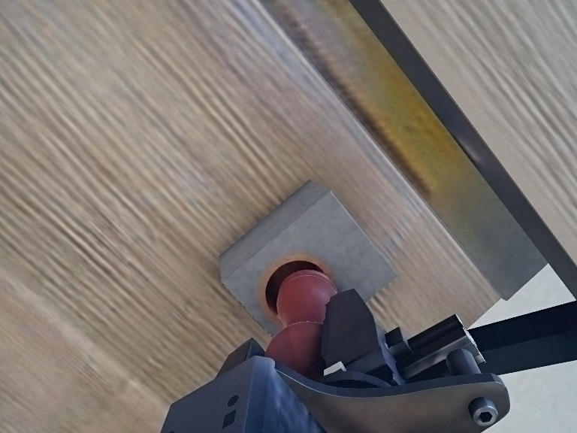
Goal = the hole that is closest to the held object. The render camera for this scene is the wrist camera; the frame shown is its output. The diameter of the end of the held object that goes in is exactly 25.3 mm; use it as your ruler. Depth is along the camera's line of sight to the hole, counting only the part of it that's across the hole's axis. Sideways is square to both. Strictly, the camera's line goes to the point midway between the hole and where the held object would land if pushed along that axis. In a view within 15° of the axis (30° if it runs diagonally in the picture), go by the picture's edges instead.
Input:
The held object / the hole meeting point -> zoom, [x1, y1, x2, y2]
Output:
[200, 180, 410, 390]
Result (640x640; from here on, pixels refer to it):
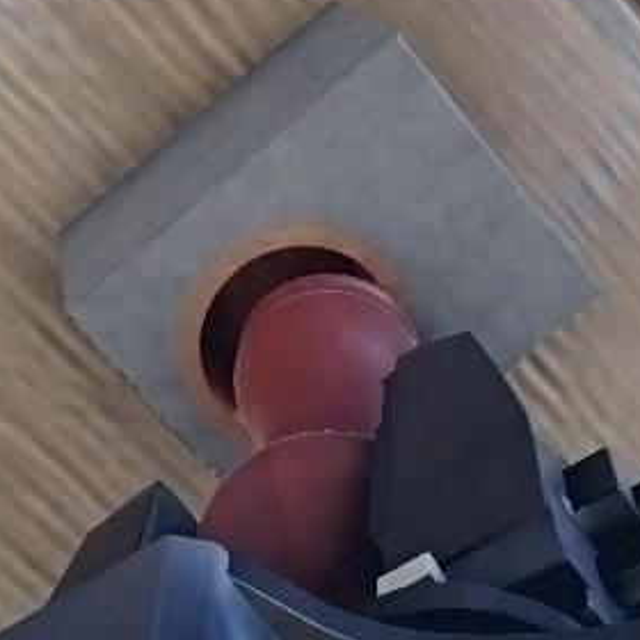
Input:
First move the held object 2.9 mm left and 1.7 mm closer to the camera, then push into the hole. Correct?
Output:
No. Swing the held object's back end 14° right and 3° closer to the camera, pivoting on its leading end. Then make that move, and guide it straight in.
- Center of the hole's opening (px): [299, 342]
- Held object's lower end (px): [328, 352]
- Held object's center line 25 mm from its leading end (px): [330, 450]
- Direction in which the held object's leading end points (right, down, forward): [0.03, -0.33, 0.94]
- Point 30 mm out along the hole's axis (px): [343, 422]
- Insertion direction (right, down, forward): [-0.16, -0.18, 0.97]
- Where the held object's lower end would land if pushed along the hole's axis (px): [322, 342]
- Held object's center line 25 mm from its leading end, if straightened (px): [369, 420]
